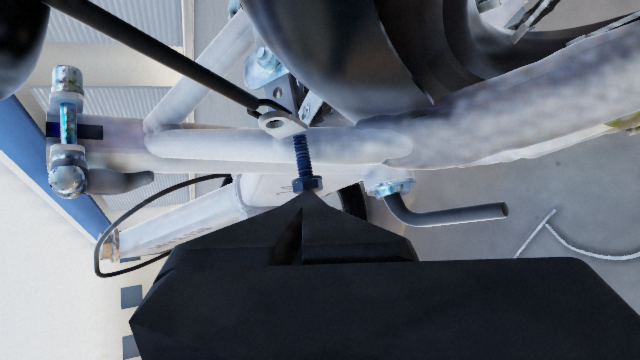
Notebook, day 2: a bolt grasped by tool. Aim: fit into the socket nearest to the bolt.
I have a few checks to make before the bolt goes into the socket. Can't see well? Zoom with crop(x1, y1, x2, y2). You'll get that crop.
crop(230, 60, 360, 190)
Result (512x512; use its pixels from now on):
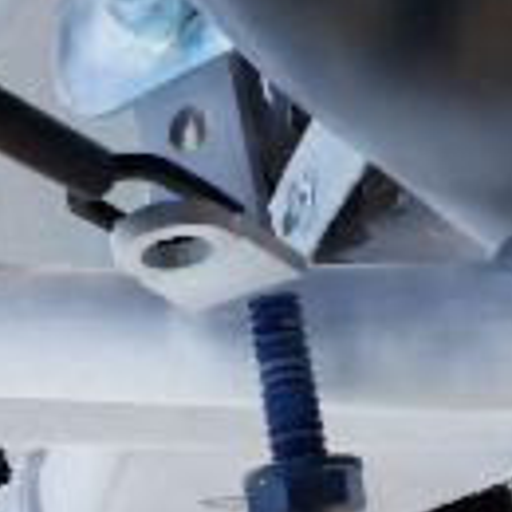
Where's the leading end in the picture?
(273, 303)
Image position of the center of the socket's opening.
(177, 253)
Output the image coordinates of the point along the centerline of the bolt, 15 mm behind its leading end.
(298, 449)
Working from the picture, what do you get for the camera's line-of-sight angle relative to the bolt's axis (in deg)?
71
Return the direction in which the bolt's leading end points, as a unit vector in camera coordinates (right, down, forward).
[-0.17, -0.96, 0.20]
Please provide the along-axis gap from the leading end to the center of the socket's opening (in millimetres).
6.1
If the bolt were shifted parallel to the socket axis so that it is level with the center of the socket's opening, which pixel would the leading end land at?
(263, 247)
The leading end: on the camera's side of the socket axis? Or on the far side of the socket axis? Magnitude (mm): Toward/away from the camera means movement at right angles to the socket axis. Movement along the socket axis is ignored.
1.7 mm to the far side
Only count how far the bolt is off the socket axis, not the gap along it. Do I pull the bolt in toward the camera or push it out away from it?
Pull it in toward the camera, 1.7 mm.
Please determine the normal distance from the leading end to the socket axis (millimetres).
8.6
